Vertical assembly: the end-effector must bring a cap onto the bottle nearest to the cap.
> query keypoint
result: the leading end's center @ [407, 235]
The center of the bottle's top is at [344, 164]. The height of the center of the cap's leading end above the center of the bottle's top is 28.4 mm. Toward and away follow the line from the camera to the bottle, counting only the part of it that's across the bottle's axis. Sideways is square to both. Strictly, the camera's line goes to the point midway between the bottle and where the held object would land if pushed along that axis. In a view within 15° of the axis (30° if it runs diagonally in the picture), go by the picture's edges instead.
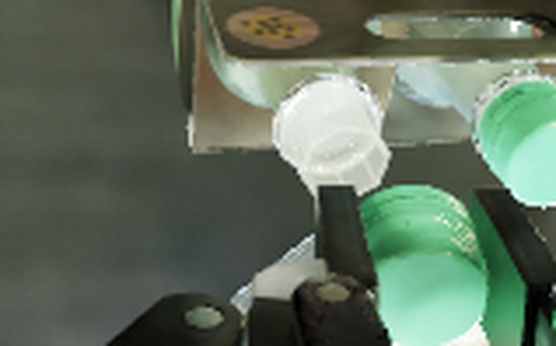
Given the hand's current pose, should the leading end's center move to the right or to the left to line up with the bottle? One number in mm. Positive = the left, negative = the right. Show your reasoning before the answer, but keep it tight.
Leading end at [407, 235], bottle at [344, 164]
Gap along the axis ≈ 28.4 mm
Pushed straight on, it lands at [369, 155]
Its miss has a component of 25.8 px to the right
Scale that way ≈ 4.47 px/mm
Offset = 25.8 / 4.47 = 5.8 mm
=> 5.8
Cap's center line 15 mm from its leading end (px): [419, 289]
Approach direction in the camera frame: [-0.16, -0.46, 0.87]
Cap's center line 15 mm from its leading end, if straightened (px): [433, 287]
